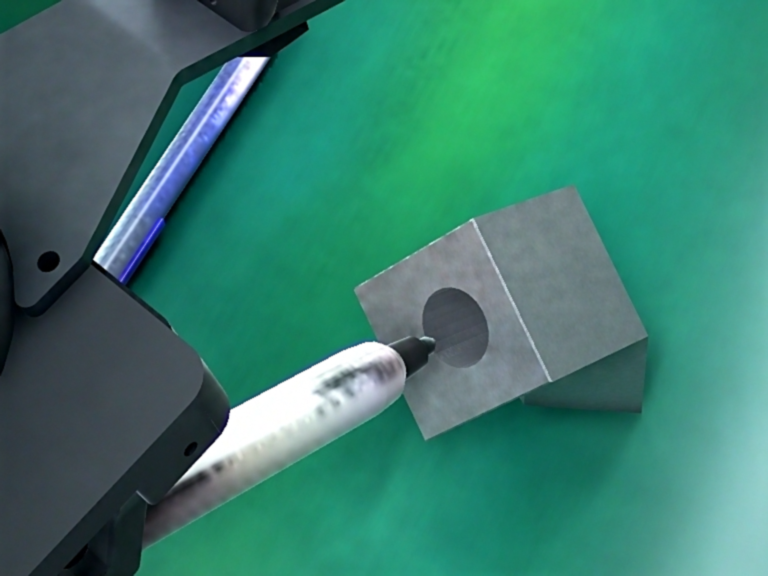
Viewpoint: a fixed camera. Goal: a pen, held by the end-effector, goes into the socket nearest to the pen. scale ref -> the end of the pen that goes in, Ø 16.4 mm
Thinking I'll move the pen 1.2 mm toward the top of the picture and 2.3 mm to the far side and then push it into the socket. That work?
No. That move goes the wrong way. Tilt the pen's rear end 5 deg toward the top of the picture and 5 deg to the near side, pivoting on its leading end. Move the pen 1.2 mm toward the top of the picture and 2.3 mm to the near side. Then slide it straight in.
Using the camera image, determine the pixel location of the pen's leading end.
(433, 342)
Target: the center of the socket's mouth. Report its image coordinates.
(455, 327)
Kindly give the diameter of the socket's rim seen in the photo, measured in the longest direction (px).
84 px
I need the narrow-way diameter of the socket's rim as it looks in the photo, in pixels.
63 px
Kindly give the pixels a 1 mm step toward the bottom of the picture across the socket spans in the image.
4.2
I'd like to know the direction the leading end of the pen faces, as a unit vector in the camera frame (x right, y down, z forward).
[0.66, -0.33, 0.68]
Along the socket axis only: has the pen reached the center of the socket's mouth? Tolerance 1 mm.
no
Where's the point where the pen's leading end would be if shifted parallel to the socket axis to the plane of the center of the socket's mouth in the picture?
(450, 335)
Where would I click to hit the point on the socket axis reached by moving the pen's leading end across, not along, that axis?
(437, 334)
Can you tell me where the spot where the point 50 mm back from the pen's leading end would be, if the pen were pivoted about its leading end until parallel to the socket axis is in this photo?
(289, 401)
